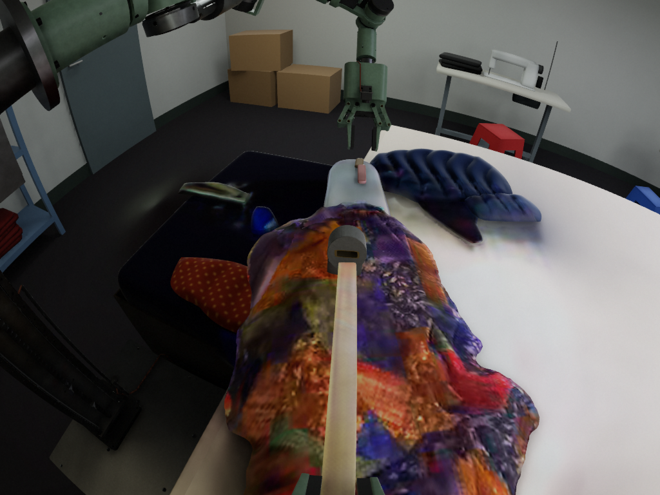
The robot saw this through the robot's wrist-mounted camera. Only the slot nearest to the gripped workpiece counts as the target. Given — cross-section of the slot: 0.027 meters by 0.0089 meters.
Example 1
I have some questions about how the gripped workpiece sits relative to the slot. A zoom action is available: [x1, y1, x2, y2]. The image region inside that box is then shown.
[300, 240, 400, 340]
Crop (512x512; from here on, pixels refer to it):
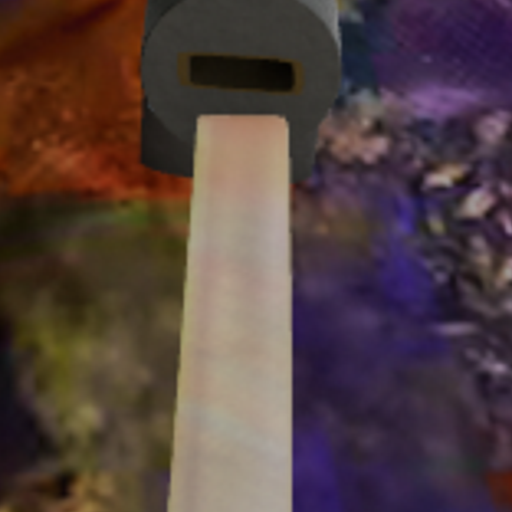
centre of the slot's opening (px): [240, 73]
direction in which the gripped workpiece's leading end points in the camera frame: [0.06, -0.49, 0.87]
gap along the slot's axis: 28.6 mm
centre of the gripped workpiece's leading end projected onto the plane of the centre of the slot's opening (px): [244, 58]
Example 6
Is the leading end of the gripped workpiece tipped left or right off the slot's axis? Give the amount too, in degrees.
right, 1°
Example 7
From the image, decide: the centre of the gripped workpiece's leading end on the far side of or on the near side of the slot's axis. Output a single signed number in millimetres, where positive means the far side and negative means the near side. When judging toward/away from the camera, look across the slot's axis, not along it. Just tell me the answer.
-4.3
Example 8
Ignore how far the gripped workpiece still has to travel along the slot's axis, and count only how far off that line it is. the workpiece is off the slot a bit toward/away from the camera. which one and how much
toward, 4.3 mm
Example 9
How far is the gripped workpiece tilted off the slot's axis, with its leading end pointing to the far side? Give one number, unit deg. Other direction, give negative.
-1
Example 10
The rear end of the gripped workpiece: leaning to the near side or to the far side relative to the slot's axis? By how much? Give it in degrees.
far side, 1°
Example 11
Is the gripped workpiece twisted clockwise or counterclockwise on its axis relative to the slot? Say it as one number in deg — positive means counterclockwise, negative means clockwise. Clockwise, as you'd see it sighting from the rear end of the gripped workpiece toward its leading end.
3
